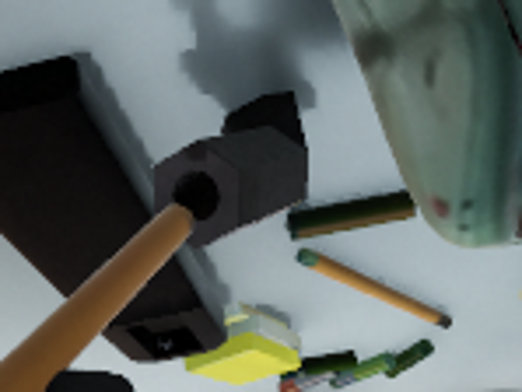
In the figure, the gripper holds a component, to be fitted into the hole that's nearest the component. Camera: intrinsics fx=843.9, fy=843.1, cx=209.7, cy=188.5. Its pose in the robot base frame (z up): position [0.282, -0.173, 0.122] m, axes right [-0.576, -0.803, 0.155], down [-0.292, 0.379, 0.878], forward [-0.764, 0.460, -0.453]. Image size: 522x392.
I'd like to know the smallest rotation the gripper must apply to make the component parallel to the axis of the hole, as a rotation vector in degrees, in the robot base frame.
[-2, 12, 3]
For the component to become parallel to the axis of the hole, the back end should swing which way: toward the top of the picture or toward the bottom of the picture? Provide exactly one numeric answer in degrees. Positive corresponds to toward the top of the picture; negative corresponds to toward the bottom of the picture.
12
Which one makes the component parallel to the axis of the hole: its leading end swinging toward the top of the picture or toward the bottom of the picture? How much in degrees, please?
12° down
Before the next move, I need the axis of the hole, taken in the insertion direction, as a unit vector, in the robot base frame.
[-0.89, 0.00, -0.45]
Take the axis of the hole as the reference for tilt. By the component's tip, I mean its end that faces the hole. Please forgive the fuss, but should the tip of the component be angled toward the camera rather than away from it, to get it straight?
Yes
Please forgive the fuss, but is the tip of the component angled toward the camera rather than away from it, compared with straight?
No
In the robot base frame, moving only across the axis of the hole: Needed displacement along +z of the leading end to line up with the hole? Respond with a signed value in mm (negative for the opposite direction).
-3.3
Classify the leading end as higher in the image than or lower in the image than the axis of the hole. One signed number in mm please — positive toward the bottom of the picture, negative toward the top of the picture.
3.7
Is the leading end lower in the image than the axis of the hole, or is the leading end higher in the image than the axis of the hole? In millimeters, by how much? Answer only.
3.7 mm lower
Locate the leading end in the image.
(179, 219)
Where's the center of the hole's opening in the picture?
(195, 195)
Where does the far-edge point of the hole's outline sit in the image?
(174, 203)
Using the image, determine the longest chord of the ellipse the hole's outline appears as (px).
52
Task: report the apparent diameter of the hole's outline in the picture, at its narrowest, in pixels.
45
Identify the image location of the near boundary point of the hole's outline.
(218, 188)
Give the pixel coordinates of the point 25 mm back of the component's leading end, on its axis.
(133, 265)
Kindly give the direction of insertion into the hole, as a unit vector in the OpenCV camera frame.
[0.44, -0.14, 0.89]
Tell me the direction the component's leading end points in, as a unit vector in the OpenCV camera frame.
[0.30, -0.30, 0.91]
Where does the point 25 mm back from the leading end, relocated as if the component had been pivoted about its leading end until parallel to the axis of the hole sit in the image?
(113, 242)
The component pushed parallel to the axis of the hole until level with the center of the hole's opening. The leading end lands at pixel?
(202, 211)
